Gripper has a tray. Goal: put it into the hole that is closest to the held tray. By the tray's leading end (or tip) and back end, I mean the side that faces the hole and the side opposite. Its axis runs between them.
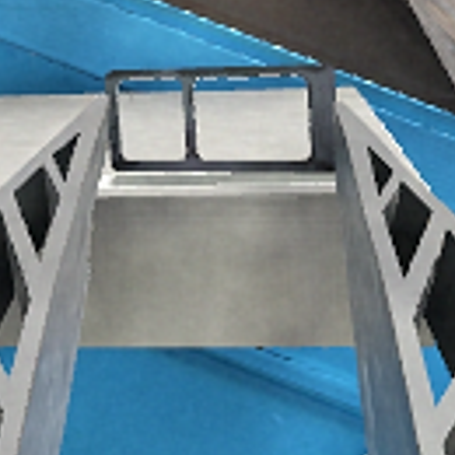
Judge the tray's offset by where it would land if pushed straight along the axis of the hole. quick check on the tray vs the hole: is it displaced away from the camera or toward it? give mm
toward the camera, 18.1 mm
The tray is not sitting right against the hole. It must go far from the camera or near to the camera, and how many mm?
Far from the camera, by 18.1 mm.
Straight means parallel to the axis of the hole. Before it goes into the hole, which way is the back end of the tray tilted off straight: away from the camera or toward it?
The back end is tilted 14° away from the camera.
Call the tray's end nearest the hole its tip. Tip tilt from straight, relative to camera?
14° toward the camera.
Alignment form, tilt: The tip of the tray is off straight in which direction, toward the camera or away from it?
The tip is off straight by 14° toward the camera.
